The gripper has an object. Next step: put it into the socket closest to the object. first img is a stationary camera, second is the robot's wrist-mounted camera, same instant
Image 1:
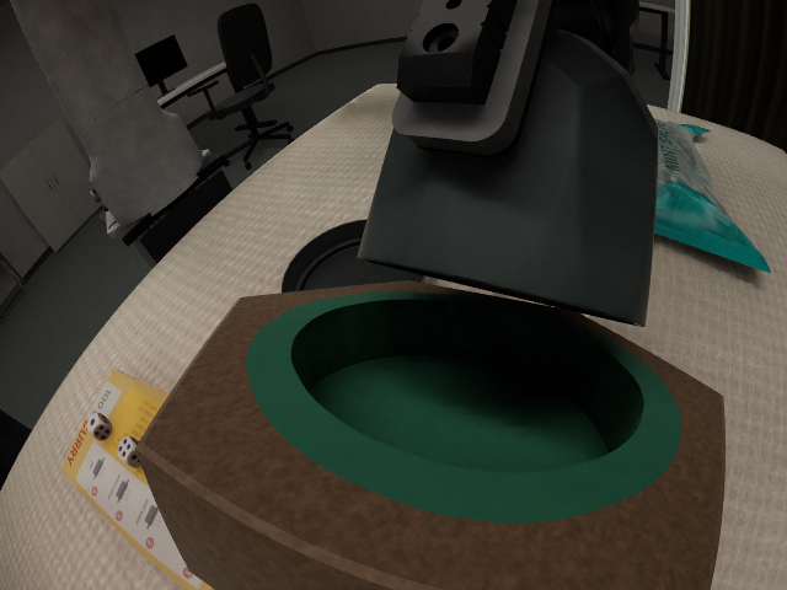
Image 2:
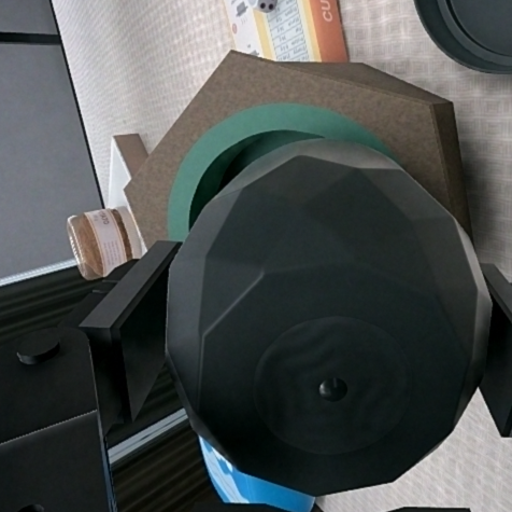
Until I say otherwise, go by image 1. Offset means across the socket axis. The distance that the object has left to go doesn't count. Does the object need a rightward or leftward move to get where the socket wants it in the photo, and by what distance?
Leftward, 4 mm
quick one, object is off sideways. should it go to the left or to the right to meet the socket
to the left
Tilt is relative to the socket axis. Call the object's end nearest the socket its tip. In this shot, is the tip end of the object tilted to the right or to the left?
It's tilted to the left.
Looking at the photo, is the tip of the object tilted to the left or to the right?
To the left.
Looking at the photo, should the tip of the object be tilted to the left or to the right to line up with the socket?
To the right.
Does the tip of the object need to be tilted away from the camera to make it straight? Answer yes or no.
yes
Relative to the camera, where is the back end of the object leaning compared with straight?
Away from the camera
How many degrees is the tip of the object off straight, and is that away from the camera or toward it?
13°, toward the camera
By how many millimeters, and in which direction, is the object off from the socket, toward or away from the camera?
15 mm away from the camera
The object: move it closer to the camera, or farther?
Closer
